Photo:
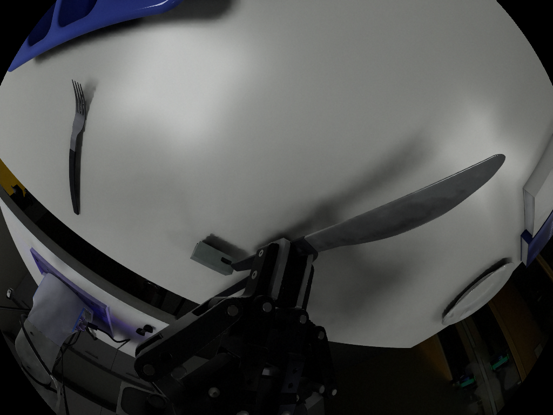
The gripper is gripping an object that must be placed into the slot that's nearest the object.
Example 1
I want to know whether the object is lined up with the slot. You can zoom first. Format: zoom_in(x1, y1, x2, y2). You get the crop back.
zoom_in(200, 230, 300, 330)
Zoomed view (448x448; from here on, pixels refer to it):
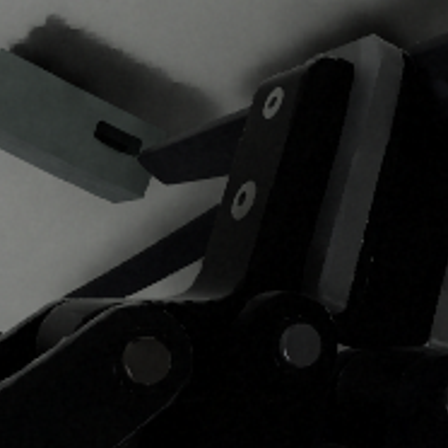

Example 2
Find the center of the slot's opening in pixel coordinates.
x=117, y=139

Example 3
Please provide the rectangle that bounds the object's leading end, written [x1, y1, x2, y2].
[135, 151, 170, 185]

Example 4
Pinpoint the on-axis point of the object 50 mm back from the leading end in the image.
x=261, y=139

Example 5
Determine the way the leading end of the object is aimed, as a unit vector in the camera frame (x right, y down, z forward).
[-0.57, 0.35, 0.75]

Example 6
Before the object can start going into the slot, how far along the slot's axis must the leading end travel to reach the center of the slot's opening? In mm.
9.2 mm

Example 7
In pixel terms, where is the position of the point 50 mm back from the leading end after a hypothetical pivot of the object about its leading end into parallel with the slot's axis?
x=241, y=145

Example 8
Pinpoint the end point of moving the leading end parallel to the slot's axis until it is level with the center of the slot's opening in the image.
x=140, y=172

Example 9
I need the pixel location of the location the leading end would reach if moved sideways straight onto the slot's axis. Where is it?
x=129, y=135

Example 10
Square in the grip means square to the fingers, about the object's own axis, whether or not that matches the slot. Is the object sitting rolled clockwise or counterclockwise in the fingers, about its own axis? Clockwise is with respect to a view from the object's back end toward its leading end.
Clockwise

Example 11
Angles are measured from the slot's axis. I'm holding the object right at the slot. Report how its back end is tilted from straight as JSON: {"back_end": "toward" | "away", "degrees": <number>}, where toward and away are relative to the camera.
{"back_end": "away", "degrees": 5}

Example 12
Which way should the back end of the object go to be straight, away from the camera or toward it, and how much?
Toward the camera, 5 degrees.

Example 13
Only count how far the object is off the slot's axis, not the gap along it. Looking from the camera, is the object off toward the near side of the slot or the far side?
Far side

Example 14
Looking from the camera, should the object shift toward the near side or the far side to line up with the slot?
Near side

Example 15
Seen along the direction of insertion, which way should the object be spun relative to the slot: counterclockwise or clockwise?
It should be spun counterclockwise.

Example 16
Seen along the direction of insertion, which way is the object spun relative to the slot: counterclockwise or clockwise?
It's spun clockwise.

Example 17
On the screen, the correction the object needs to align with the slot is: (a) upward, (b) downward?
(a) upward

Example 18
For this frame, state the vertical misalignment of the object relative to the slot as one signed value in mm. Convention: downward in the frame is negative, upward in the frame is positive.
-8.9 mm

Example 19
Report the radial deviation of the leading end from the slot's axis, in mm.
9.3 mm
